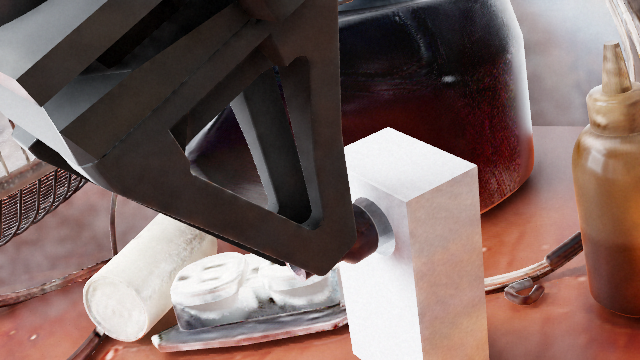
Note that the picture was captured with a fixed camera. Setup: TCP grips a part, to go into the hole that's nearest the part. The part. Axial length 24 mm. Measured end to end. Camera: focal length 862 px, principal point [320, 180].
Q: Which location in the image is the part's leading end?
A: [363, 225]
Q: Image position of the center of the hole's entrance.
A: [373, 226]
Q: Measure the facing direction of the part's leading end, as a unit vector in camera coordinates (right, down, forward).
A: [0.80, -0.41, 0.44]
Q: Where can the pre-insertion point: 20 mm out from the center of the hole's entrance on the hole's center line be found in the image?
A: [316, 255]
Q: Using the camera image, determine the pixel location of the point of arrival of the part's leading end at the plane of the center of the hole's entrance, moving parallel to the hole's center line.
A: [372, 221]
